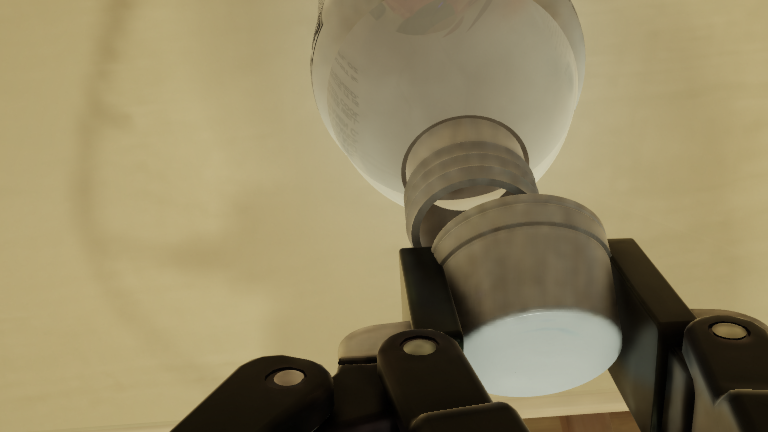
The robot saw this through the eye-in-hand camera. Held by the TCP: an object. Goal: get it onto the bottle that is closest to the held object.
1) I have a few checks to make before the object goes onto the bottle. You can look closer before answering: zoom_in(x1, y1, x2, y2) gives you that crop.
zoom_in(360, 82, 710, 432)
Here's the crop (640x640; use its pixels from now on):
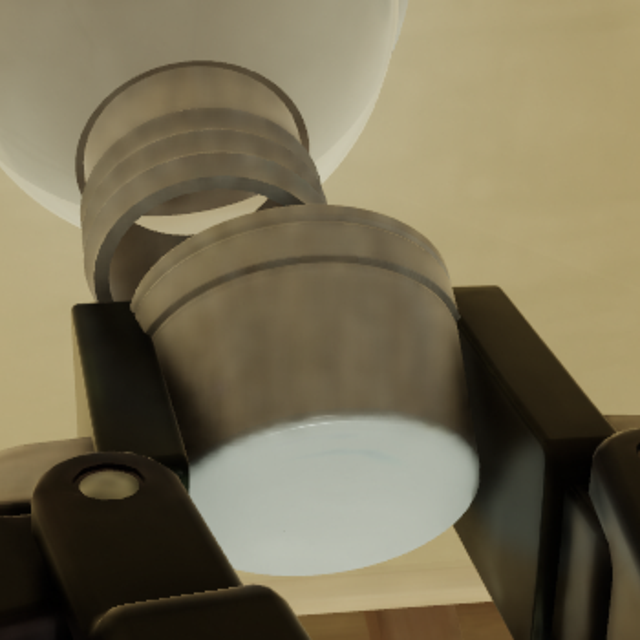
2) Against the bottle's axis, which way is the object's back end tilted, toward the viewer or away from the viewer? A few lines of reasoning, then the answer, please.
If it were straight, the object would be seen about 41° from end-on
It's seen about 54° from end-on
Its back end leans 54 - 41 = 13° away from the viewer, so its leading end points toward the viewer
Answer: Away
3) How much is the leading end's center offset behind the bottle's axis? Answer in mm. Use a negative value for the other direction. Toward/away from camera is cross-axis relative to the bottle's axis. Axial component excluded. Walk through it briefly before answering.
Leading end at [287, 306], bottle at [212, 274]
Gap along the axis ≈ 5.1 mm
Pushed straight on, it lands at [280, 276]
Its miss has a component of 15.5 px away from the viewer
Scale that way ≈ 7.4 px/mm
Offset = 15.5 / 7.4 = 2.1 mm
Answer: 2.1
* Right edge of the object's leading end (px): [448, 278]
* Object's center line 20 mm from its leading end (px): [318, 475]
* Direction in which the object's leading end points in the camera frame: [-0.05, -0.77, 0.63]
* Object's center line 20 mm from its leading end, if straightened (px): [319, 444]
